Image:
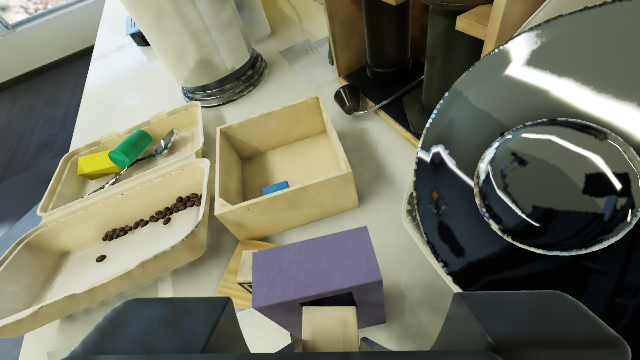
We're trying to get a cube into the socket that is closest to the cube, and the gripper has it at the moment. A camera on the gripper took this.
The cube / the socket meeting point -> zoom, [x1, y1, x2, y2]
[260, 230, 390, 360]
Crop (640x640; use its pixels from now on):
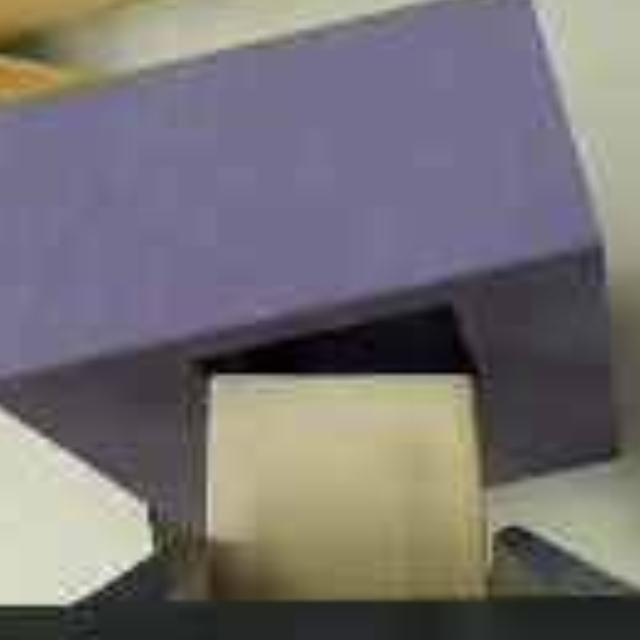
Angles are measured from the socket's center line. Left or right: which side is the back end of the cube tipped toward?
Left
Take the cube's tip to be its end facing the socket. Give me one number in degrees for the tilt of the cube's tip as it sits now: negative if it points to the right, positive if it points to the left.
-8°
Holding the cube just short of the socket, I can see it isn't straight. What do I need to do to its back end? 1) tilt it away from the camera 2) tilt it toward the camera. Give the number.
1
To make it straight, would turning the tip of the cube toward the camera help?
Yes
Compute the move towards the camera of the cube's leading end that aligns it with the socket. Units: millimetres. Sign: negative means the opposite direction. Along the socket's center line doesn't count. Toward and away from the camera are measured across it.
1.7
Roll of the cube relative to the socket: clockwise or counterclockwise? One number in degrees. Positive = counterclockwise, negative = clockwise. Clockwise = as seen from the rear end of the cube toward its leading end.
-12
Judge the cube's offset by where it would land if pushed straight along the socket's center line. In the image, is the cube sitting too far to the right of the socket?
No
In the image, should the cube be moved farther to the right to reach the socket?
Yes
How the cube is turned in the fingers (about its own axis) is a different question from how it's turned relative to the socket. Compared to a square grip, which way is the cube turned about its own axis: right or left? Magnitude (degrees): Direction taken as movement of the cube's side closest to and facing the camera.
1° right
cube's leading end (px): (338, 420)
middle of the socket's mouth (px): (344, 369)
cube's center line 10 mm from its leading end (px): (341, 513)
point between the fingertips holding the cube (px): (340, 566)
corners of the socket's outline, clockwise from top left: (189, 360), (450, 302), (479, 377), (254, 427)
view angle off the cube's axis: 72°
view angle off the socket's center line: 74°
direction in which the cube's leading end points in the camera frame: [0.00, -0.72, 0.69]
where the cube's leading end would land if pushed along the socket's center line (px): (331, 376)
